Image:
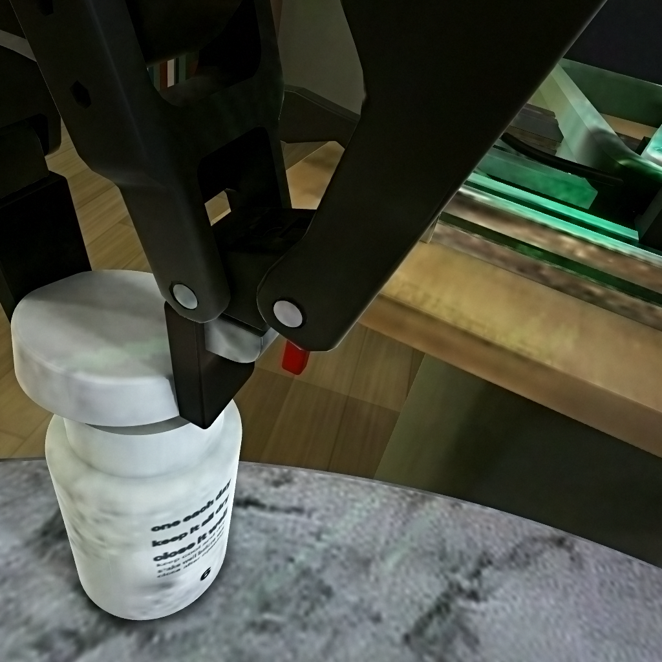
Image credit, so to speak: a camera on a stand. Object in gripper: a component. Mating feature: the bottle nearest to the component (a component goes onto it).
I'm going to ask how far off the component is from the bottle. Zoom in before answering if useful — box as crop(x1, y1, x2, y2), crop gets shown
crop(0, 190, 350, 540)
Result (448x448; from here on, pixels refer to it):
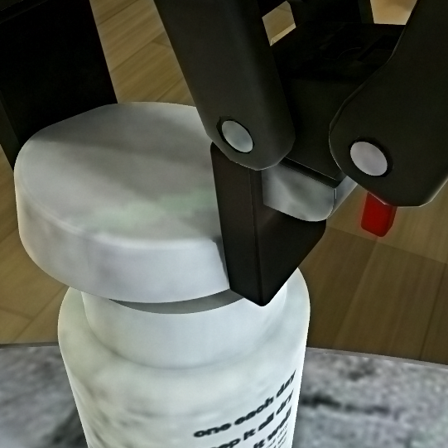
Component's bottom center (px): (162, 216)
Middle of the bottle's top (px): (187, 231)
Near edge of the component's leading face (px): (167, 304)
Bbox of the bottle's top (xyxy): [72, 167, 290, 313]
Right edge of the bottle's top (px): (290, 222)
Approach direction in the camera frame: [-0.20, 0.76, 0.62]
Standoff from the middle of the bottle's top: 4.0 mm
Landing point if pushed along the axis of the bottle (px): (163, 231)
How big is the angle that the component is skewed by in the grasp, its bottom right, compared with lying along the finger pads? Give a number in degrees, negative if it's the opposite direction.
-1
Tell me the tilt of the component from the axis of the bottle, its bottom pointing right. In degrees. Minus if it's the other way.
-6
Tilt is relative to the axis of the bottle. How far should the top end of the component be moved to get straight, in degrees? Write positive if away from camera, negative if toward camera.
-5°
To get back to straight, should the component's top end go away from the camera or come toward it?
Toward
